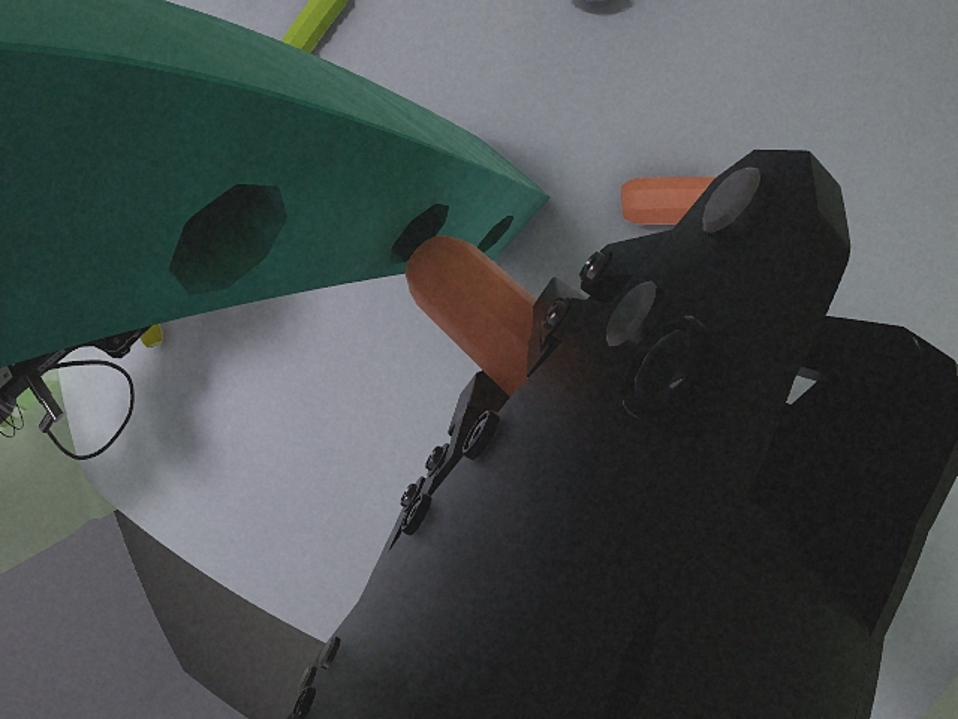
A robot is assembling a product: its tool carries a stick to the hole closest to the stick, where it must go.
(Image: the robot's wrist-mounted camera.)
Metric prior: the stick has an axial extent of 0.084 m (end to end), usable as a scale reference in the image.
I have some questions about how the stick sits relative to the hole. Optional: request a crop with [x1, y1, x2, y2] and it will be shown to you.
[320, 150, 560, 390]
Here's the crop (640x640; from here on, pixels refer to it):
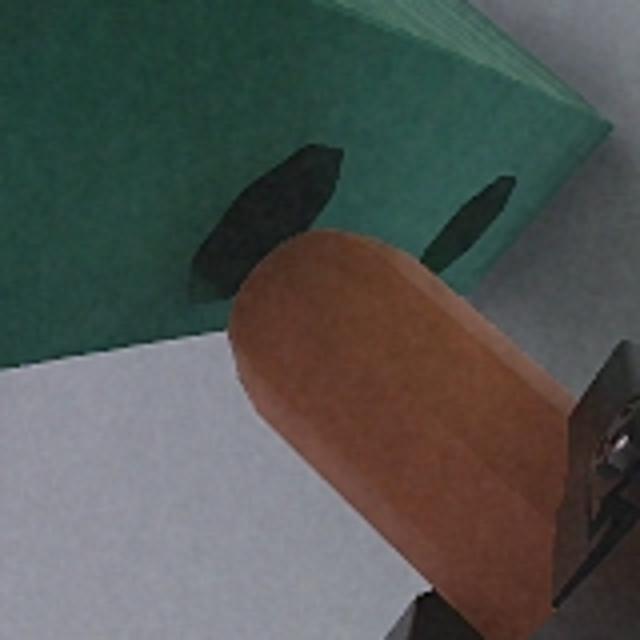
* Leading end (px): (283, 287)
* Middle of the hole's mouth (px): (266, 225)
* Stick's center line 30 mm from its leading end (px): (515, 501)
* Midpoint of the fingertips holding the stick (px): (580, 542)
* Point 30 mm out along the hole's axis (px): (489, 437)
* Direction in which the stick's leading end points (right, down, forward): [-0.69, -0.67, 0.26]
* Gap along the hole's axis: 6.9 mm
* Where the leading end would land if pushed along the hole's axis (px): (233, 240)
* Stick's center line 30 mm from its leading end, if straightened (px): (517, 513)

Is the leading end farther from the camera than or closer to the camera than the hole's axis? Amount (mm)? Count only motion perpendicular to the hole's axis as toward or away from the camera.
Closer, 3.8 mm

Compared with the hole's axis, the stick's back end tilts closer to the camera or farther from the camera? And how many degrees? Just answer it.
Closer, 10.7 degrees

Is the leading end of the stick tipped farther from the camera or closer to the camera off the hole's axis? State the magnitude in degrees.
Farther, 10.7 degrees

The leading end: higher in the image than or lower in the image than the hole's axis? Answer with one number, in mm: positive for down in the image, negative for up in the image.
3.2
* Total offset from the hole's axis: 4.9 mm
